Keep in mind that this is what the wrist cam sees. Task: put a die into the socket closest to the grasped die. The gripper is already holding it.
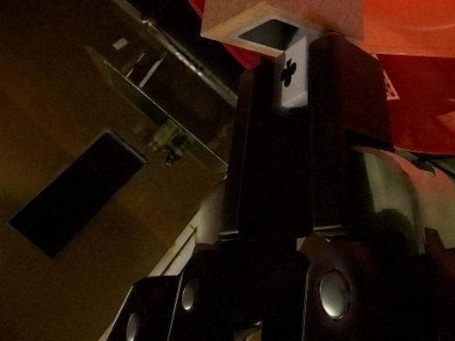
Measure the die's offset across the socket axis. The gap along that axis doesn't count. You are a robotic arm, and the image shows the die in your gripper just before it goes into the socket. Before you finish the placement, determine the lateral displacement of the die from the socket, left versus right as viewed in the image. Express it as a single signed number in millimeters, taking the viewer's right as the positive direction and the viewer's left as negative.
+9.5 mm

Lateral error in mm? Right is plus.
9.5 mm

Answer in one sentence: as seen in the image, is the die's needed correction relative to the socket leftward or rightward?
Its needed correction is leftward.

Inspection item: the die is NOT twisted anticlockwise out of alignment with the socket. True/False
False

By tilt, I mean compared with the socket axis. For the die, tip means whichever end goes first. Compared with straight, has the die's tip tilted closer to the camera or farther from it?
Farther from the camera.

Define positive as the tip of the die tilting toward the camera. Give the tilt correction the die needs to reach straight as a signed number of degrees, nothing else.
12
